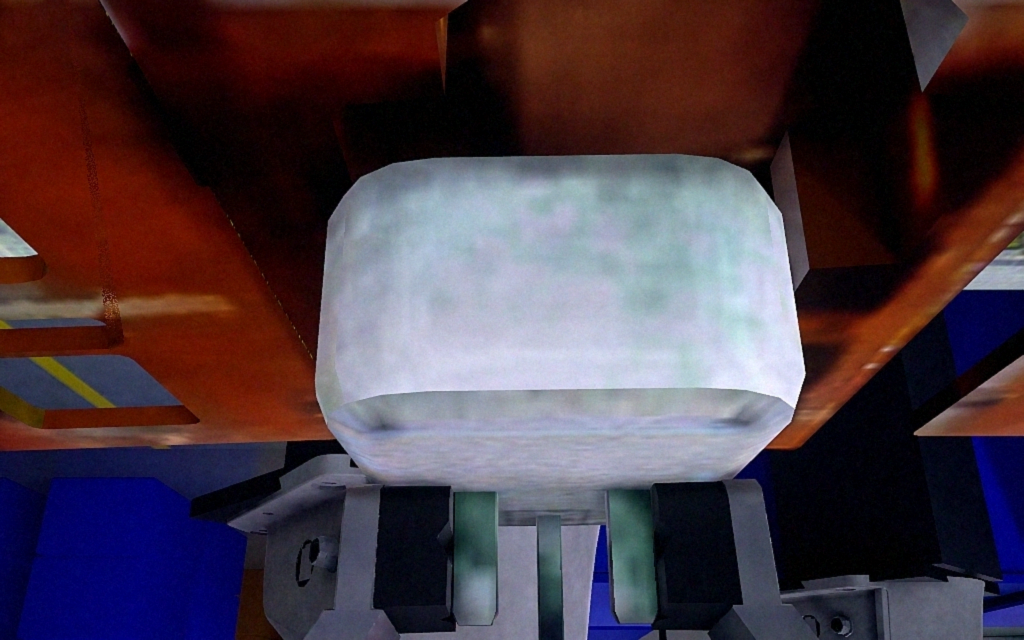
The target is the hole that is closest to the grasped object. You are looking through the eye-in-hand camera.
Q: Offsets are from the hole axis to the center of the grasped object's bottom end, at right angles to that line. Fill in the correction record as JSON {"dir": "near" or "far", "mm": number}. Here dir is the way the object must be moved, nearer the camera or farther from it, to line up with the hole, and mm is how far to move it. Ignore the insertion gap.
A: {"dir": "near", "mm": 4}
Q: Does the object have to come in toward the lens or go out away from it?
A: in
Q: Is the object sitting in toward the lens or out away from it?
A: out
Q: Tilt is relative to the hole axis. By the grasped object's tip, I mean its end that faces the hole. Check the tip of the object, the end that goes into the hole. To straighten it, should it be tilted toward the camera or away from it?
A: Away from it
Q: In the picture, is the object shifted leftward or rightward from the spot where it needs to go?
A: It's shifted leftward.
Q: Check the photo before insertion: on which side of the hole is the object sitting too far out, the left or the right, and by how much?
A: The left, 17 mm
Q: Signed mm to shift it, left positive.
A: -17 mm
